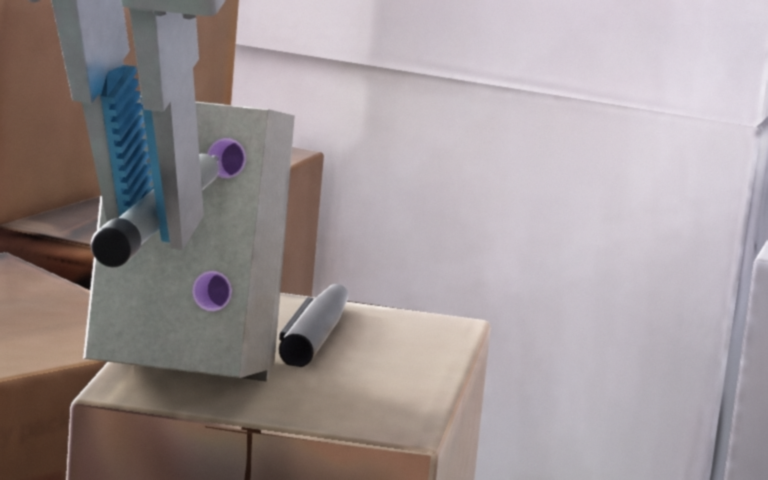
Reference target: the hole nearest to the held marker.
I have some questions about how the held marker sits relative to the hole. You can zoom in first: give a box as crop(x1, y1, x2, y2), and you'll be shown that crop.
crop(160, 110, 260, 210)
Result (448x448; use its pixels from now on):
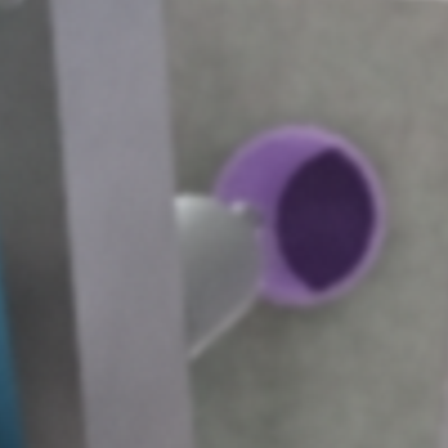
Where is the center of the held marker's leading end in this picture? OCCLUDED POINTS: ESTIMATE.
(251, 215)
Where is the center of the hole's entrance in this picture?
(297, 215)
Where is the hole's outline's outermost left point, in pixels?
(218, 216)
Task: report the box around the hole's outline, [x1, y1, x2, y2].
[219, 136, 375, 295]
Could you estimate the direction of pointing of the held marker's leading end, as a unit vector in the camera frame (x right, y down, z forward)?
[0.30, -0.34, 0.89]
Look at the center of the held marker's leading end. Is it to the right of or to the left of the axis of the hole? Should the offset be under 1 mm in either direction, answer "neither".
Left
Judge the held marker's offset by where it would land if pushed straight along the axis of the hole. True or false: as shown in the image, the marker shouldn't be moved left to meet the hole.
True
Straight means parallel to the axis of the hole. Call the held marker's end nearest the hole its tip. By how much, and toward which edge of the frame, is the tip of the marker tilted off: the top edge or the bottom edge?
19° toward the top edge
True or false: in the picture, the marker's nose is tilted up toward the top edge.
True
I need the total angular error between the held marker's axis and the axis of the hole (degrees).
21
